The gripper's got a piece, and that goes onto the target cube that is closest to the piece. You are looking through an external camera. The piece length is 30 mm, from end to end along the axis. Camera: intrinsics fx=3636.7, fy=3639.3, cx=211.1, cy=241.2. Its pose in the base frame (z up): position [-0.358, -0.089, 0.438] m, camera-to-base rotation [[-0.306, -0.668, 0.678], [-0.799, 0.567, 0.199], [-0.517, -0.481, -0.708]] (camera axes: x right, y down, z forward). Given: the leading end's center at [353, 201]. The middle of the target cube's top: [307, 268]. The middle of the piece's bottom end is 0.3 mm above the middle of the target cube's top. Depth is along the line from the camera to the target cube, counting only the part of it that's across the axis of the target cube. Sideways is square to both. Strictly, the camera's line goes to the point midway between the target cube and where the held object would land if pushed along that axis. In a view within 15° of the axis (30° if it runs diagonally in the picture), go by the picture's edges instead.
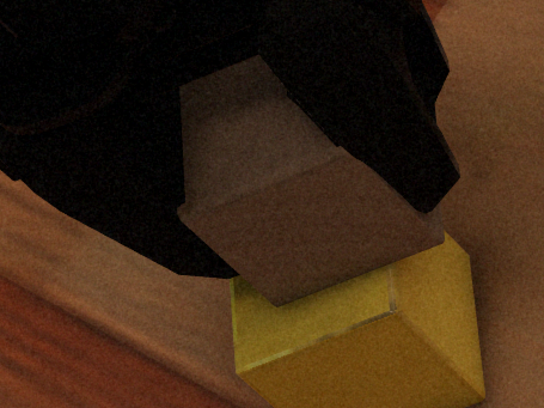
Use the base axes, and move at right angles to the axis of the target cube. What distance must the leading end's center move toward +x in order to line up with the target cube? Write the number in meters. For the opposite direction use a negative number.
-0.0056

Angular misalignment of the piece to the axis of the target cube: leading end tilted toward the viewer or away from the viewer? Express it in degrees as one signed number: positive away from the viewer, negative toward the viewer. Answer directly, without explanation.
+1

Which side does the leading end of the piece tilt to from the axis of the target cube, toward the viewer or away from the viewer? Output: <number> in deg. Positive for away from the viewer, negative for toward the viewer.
+1

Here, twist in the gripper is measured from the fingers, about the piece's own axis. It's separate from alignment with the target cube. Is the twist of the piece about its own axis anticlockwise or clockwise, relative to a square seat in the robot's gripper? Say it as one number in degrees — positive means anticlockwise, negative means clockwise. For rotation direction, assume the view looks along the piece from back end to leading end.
+1

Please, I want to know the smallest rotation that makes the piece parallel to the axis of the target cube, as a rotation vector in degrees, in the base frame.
[0, 1, 0]

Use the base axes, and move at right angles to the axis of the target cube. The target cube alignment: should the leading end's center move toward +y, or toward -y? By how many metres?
+y, 0.0113 m

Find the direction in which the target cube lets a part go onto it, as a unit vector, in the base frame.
[0.00, 0.00, -1.00]

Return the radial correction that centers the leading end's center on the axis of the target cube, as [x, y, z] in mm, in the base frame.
[-5.6, 11.3, 0.0]

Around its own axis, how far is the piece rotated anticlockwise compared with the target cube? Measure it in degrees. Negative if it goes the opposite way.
0

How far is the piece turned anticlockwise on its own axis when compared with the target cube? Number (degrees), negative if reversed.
0
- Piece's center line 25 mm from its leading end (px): [272, 121]
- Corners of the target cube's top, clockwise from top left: [222, 226], [382, 161], [397, 312], [232, 375]
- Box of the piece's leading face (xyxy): [265, 93, 446, 310]
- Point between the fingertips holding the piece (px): [327, 183]
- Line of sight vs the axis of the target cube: 44 degrees
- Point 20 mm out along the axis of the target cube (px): [241, 205]
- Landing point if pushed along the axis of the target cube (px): [354, 202]
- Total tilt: 1 degree
